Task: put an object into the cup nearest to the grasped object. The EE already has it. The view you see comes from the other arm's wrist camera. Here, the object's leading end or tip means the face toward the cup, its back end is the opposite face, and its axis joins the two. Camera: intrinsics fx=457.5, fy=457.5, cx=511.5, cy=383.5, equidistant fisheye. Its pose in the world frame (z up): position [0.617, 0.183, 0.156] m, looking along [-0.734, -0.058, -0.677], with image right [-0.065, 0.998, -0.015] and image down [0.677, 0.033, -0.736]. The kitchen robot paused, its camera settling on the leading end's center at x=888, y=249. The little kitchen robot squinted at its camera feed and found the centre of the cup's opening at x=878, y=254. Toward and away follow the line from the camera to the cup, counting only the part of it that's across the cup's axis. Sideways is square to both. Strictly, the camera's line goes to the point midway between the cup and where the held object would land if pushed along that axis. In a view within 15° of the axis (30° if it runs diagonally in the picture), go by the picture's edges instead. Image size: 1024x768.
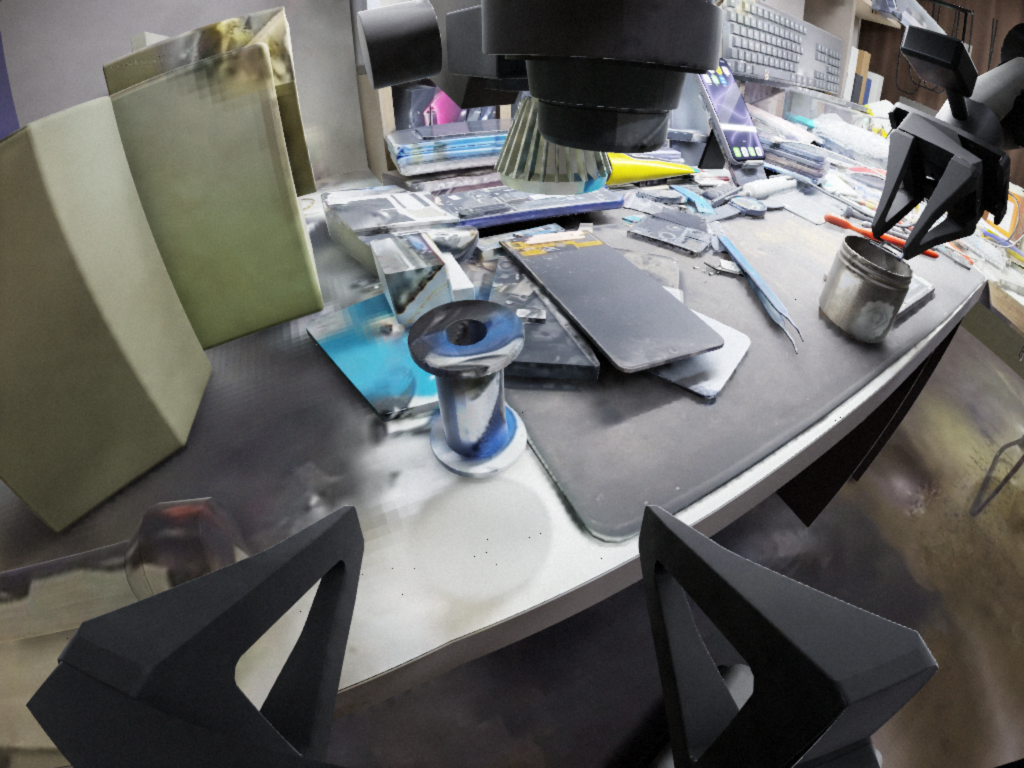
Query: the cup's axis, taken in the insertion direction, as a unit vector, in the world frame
[0.00, 0.00, -1.00]

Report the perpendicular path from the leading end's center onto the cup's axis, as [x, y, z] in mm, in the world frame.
[-0.2, -6.9, 0.0]

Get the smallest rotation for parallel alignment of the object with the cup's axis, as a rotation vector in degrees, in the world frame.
[-12, -5, 0]

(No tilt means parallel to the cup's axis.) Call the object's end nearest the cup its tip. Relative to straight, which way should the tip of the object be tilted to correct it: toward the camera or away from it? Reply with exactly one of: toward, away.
toward

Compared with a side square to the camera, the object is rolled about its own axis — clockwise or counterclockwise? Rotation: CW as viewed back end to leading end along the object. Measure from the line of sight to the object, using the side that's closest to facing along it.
clockwise

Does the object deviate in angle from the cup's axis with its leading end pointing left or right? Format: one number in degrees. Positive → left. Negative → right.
-5

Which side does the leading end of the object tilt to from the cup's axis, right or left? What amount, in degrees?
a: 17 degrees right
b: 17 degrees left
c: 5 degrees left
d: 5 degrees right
d

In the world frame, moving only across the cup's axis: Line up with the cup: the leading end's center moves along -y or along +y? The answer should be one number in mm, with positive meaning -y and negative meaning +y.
7

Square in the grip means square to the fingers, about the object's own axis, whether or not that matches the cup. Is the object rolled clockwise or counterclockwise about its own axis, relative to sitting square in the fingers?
counterclockwise
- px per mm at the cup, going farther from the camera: 0.4
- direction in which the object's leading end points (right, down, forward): [0.23, 0.67, 0.71]
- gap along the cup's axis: 5 mm
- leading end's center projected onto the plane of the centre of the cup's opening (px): x=885, y=256
